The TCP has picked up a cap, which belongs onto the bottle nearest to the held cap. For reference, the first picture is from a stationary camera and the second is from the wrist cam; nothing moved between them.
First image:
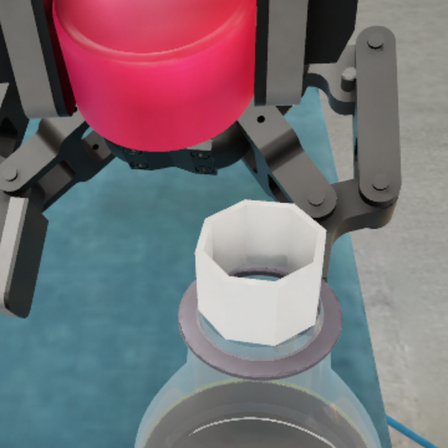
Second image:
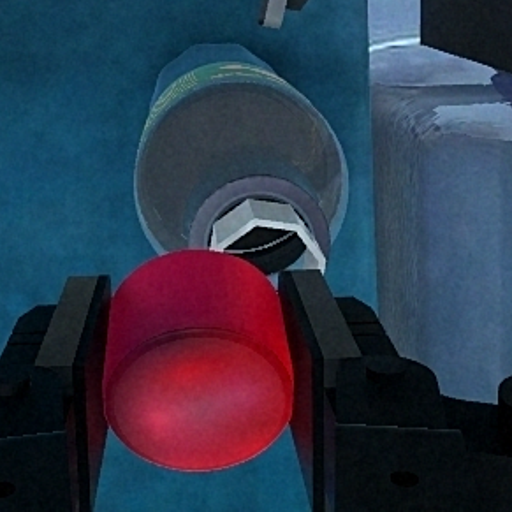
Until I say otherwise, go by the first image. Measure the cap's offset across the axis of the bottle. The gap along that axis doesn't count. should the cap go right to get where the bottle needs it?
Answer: yes

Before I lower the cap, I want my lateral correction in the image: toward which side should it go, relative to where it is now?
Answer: The right.

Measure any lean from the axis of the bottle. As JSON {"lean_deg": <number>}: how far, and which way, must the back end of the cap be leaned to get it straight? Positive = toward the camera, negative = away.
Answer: {"lean_deg": -17}

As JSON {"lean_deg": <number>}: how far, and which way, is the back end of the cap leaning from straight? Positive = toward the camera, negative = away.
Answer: {"lean_deg": 17}

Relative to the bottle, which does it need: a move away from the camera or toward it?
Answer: toward

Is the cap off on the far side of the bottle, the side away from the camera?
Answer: Yes

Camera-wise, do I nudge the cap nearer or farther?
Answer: nearer
